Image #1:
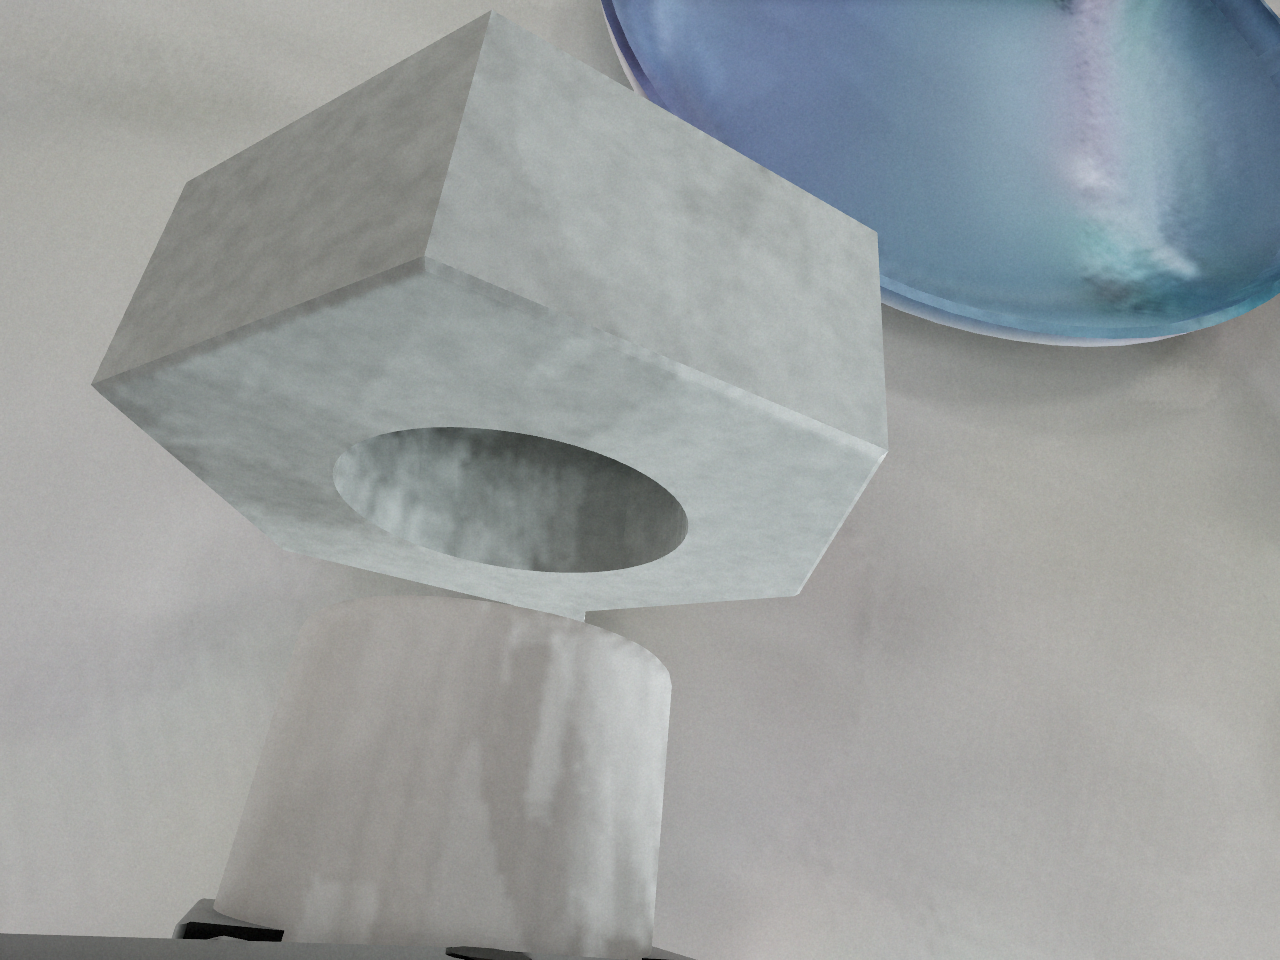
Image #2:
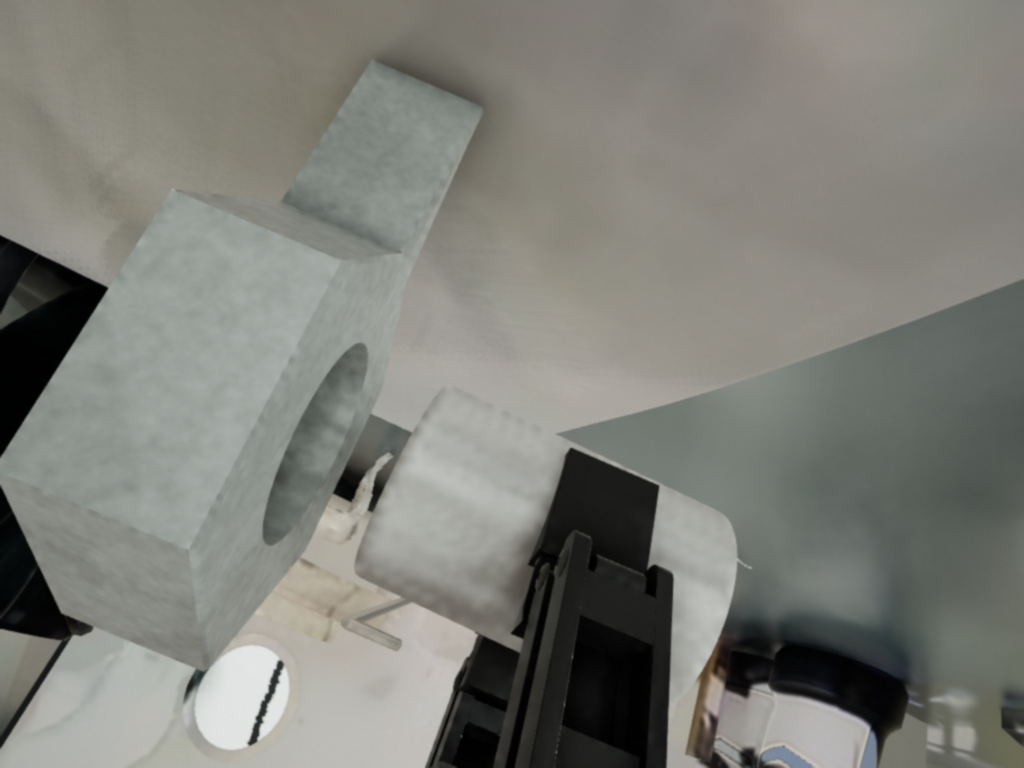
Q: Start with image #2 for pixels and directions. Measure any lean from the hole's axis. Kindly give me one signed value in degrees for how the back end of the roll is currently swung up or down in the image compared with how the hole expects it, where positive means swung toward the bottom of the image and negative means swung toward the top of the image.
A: +3°
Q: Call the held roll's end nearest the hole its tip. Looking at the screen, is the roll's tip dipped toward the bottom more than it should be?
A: No
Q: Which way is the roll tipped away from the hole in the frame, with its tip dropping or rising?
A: rising
